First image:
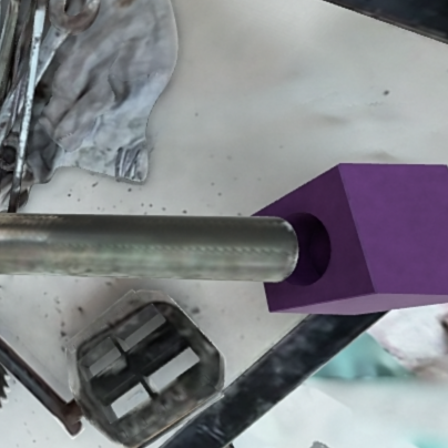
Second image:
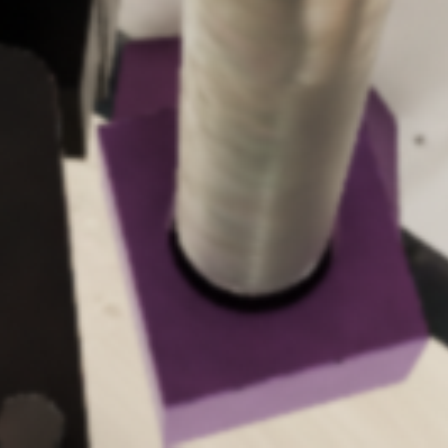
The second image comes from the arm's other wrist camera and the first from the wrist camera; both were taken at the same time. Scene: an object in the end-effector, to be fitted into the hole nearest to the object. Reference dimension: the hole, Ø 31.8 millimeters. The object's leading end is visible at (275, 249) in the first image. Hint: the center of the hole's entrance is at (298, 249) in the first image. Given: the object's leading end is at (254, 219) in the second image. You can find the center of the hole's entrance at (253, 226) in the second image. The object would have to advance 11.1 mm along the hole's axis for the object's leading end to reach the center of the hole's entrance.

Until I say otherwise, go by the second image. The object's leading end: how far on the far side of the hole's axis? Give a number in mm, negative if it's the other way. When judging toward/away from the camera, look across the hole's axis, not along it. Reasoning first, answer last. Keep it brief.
The second image: leading end at (254, 219), hole at (253, 226)
The first image: leading end at (275, 249), hole at (298, 249)
Let g be the gap along the axis, d the offset away from the second image's camera, and s the offset to the right in the second image
s ≈ -0.1 mm
In the second image it looks 1.2 mm out along the axis: 0.27 g + 0.96 d = 1.2
In the first image it looks 7.7 mm out along the axis: 0.79 g + 0.61 d - 0.07 s = 7.7
Solving: g = 11.2 mm, d = -1.9 mm
Answer: -1.9
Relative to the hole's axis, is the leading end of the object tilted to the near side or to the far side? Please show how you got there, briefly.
Leading end at (254, 219)
50 mm back along its center line: (269, 116)
If it were straight, that would be at (268, 130)
The difference has a component of 13.2 px to the far side
At about 6.19 px/mm, that's 13.2 / 6.19 = 2.1 mm
Its tail end leans asin(2.1 / 50) = 2° that way, so its leading end points to the near side
Answer: near side
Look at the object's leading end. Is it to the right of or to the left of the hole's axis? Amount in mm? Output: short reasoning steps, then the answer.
Leading end at (254, 219), hole at (253, 226)
Gap along the axis ≈ 11.1 mm
Pushed straight in, it lands at (251, 235)
Its miss has a component of 0.8 px left
Scale that way ≈ 5.44 px/mm
Offset = 0.8 / 5.44 = 0.1 mm
Answer: left, 0.1 mm
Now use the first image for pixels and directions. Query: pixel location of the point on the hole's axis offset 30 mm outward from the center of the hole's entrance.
(227, 247)
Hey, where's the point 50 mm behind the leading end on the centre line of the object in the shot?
(153, 246)
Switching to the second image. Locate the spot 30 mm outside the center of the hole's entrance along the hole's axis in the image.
(261, 178)
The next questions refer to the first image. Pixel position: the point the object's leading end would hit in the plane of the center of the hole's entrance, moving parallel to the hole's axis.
(301, 250)
